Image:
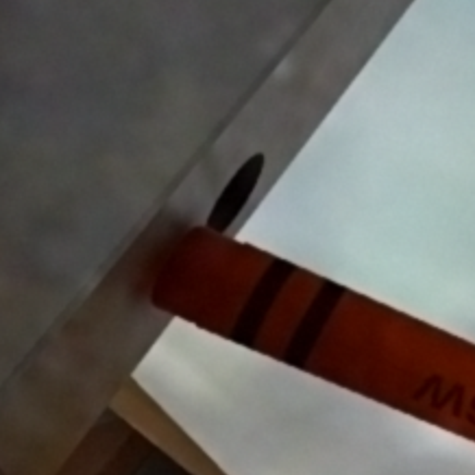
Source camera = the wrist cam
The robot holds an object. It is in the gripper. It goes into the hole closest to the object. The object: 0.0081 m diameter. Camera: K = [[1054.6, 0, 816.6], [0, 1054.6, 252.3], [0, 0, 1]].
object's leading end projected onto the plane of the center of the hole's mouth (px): (169, 261)
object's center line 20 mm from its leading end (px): (401, 361)
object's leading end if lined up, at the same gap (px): (238, 200)

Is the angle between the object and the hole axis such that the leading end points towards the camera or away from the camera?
towards

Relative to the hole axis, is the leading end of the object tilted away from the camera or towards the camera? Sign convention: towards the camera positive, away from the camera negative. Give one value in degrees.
2

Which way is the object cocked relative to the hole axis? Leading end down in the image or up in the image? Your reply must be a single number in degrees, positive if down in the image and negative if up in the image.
2

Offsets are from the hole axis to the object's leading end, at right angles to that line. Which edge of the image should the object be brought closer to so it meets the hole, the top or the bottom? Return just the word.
top

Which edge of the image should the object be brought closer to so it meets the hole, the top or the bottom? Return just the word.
top
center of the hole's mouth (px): (234, 198)

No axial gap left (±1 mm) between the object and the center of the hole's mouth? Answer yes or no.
yes
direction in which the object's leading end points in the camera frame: [-0.85, -0.44, -0.29]
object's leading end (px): (174, 263)

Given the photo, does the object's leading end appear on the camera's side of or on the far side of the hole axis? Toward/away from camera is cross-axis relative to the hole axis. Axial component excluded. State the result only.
camera's side
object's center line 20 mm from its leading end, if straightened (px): (396, 369)
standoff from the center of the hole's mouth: 0 mm
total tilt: 3 degrees
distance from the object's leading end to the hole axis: 10 mm
